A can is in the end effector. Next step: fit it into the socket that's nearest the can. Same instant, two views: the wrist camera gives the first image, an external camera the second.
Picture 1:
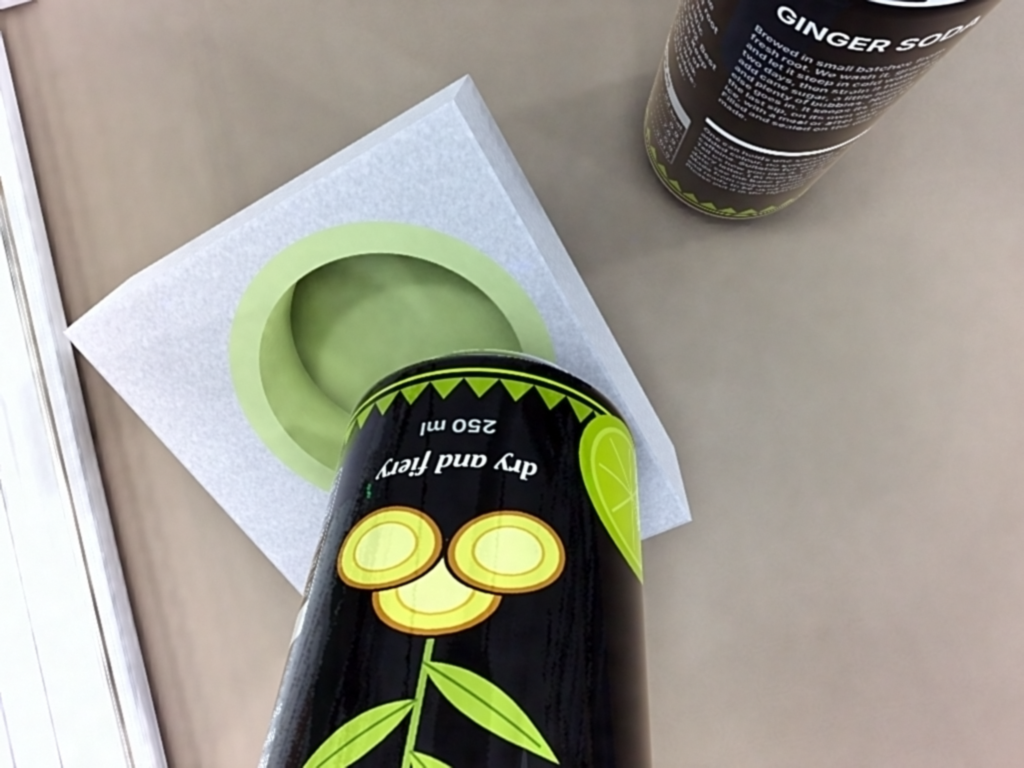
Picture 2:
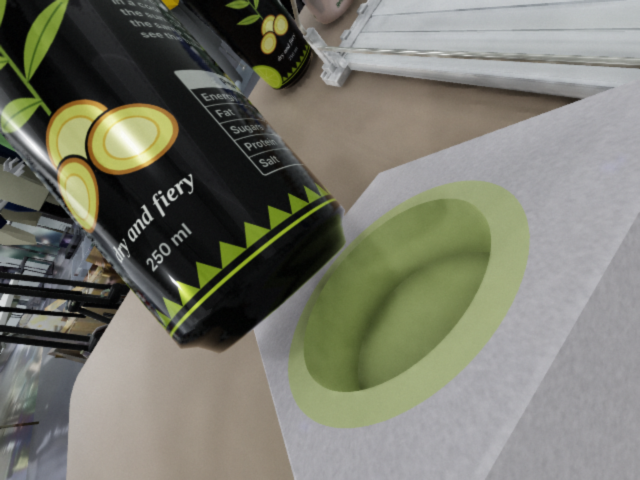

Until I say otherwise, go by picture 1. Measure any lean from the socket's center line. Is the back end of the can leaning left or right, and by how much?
Right, 3°
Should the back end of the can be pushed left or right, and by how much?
Left, 3°
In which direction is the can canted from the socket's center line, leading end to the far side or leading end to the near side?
near side
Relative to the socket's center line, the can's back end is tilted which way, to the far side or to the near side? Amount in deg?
far side, 18°
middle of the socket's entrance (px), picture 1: x=393, y=380
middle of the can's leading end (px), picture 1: x=493, y=426
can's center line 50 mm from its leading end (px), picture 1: x=469, y=661
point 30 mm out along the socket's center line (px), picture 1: x=365, y=458
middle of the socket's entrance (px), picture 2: x=378, y=280
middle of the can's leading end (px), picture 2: x=287, y=295
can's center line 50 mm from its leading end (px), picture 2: x=176, y=166
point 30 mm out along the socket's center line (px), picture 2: x=296, y=204
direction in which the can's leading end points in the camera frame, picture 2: [0.66, 0.75, -0.03]
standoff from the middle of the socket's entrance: 13 mm
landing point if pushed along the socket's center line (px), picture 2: x=319, y=321
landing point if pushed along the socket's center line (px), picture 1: x=497, y=393
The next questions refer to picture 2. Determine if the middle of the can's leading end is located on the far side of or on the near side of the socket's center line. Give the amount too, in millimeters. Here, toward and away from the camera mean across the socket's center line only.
far side, 12 mm
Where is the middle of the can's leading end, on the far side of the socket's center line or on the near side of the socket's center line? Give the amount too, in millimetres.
far side, 12 mm
